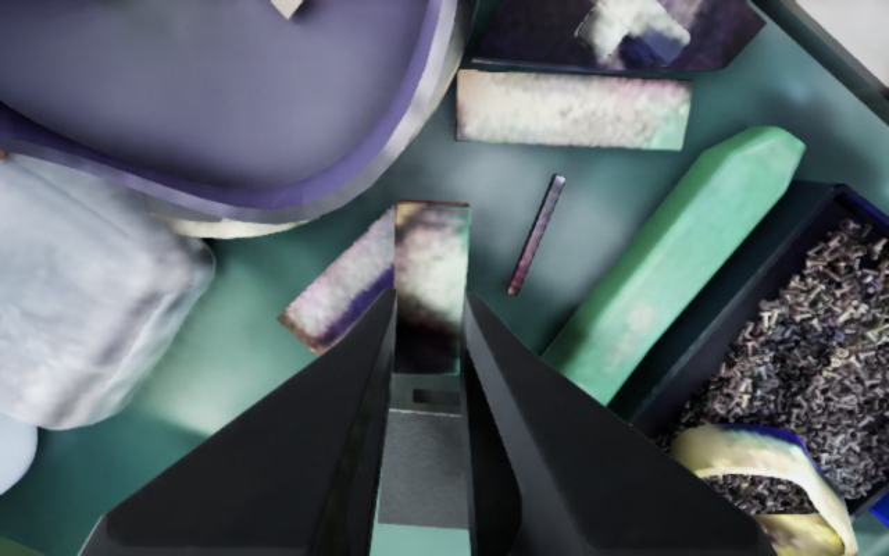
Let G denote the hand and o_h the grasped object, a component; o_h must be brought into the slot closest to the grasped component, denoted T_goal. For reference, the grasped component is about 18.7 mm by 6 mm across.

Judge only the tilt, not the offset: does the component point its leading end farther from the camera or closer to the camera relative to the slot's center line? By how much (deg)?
0 deg
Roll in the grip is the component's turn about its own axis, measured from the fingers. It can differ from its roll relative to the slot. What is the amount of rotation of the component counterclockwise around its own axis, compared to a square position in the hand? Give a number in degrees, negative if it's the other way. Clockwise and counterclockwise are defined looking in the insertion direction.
-1
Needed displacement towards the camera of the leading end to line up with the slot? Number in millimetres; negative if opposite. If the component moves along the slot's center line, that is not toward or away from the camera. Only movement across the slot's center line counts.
-1
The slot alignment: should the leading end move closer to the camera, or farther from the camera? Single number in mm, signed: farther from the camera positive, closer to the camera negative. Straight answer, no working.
1
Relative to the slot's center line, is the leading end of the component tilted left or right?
right
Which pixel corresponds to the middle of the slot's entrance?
[446, 398]
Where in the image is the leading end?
[426, 369]
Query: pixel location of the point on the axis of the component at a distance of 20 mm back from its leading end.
[429, 303]
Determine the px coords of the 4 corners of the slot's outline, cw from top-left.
[412, 388], [478, 394], [480, 408], [411, 402]
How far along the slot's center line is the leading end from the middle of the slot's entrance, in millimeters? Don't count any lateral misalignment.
9 mm
